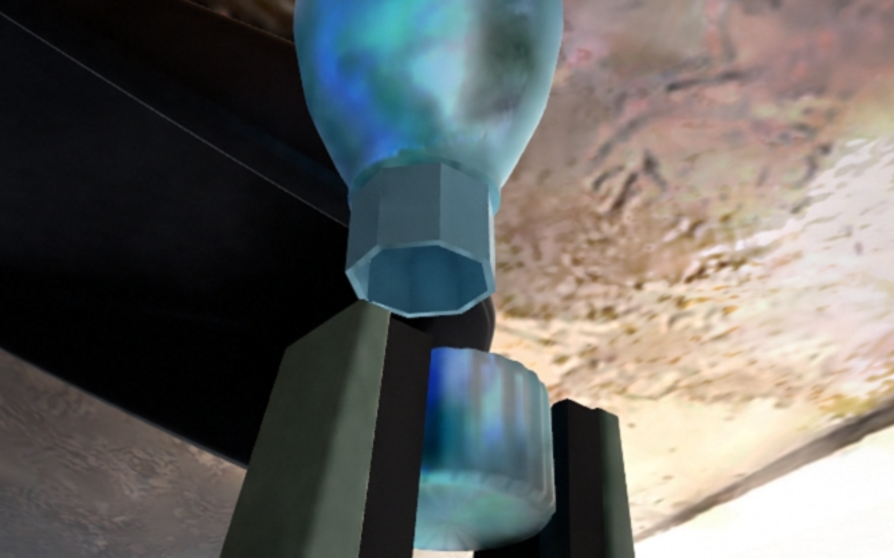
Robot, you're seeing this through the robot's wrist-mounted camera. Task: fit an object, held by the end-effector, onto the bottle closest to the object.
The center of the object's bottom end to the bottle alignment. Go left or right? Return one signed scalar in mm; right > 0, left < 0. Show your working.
Leading end at [449, 398], bottle at [421, 281]
Gap along the axis ≈ 21.0 mm
Pushed straight on, it lands at [450, 286]
Its miss has a component of 28.6 px right
Scale that way ≈ 5.73 px/mm
Offset = 28.6 / 5.73 = 5.0 mm
Answer: -5.0
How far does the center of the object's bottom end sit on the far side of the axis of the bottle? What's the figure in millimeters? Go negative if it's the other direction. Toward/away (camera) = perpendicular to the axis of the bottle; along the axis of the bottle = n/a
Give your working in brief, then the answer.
Leading end at [449, 398], bottle at [421, 281]
Gap along the axis ≈ 21.0 mm
Pushed straight on, it lands at [450, 286]
Its miss has a component of 4.1 px away from the camera
Scale that way ≈ 2.95 px/mm
Offset = 4.1 / 2.95 = 1.4 mm
Answer: 1.4
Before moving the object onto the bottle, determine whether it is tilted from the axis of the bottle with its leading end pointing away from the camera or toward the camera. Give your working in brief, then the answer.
If it were straight, the object would be seen about 68° from end-on
It's seen about 62° from end-on
Its rear end leans 68 - 62 = 6° toward the camera, so its leading end points away from the camera
Answer: away
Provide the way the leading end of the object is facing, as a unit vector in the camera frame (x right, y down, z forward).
[0.02, -0.79, 0.61]
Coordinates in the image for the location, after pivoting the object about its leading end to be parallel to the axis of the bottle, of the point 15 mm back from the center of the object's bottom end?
[449, 492]
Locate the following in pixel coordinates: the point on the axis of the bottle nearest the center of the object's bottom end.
[418, 394]
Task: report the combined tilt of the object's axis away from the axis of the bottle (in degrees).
6°
